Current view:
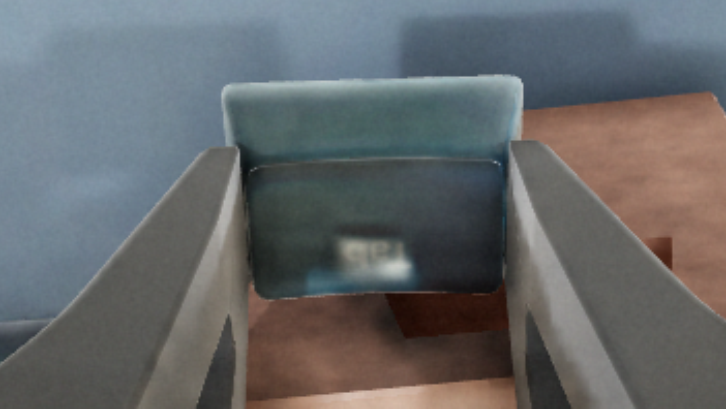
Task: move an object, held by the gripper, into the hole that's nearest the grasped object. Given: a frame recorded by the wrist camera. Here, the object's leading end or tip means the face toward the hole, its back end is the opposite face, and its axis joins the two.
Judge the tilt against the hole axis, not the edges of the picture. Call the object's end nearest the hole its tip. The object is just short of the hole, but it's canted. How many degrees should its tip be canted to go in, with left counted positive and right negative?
-5°

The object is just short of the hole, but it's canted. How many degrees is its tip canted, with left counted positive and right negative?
+5°

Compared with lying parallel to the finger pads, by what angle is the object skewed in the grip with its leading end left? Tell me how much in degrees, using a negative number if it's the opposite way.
0

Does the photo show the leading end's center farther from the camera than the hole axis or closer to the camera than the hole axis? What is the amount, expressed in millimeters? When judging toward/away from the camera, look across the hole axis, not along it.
2.3 mm closer

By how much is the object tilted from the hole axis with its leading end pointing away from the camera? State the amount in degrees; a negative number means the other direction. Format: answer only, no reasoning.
3

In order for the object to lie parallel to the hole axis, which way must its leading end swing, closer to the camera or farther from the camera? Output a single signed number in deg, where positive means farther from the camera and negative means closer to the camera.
-3
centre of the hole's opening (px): [528, 286]
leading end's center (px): [377, 269]
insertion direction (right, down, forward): [0.11, 0.93, 0.34]
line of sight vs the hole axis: 55°
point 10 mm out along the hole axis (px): [521, 196]
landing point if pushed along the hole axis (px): [382, 313]
